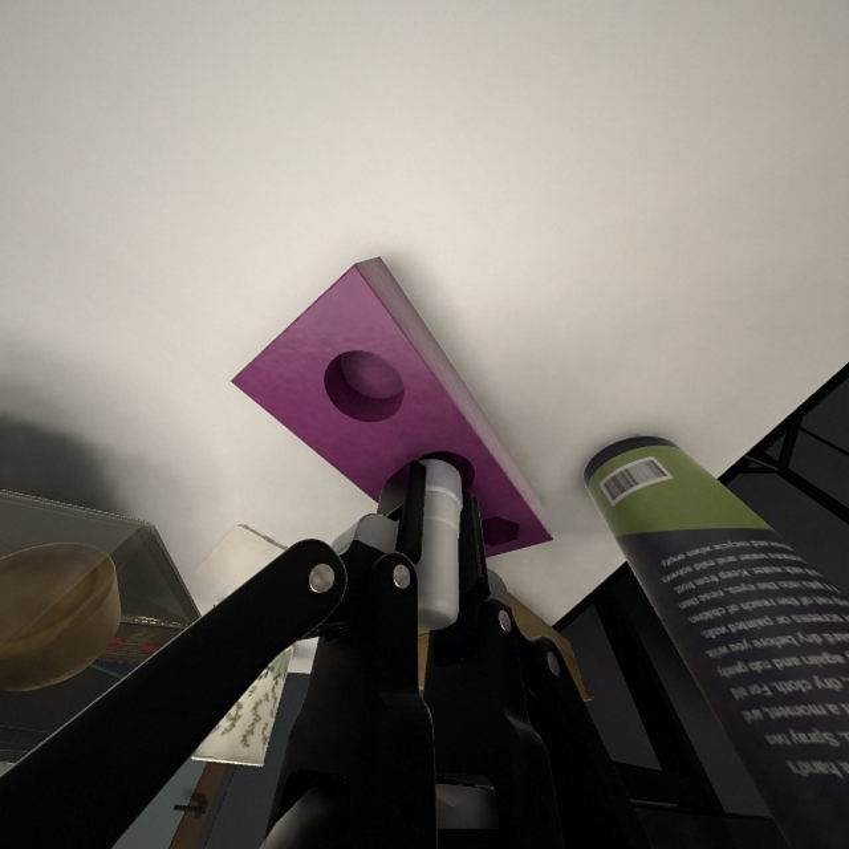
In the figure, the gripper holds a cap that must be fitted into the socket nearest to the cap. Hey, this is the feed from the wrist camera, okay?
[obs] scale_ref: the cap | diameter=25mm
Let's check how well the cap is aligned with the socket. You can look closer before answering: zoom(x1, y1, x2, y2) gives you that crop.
zoom(300, 400, 540, 640)
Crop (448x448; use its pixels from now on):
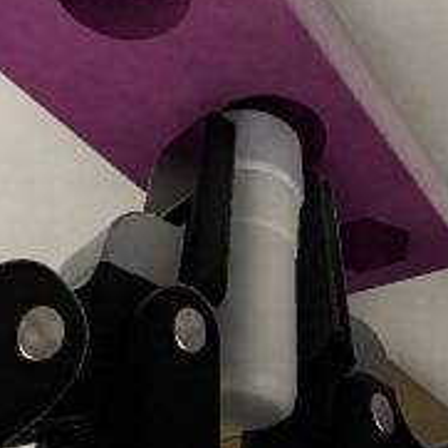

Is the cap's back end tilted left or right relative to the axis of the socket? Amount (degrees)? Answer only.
0°
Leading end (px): (246, 147)

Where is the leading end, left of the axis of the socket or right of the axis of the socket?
Left
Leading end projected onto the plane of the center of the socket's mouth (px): (247, 139)
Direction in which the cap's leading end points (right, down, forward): [0.07, -0.60, 0.80]
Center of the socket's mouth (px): (266, 140)
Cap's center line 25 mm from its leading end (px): (241, 246)
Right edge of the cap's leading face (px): (300, 149)
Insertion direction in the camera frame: [0.06, -0.59, 0.81]
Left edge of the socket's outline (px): (206, 137)
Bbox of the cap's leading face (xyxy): [193, 108, 300, 181]
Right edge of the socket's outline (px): (326, 142)
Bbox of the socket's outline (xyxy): [207, 95, 327, 179]
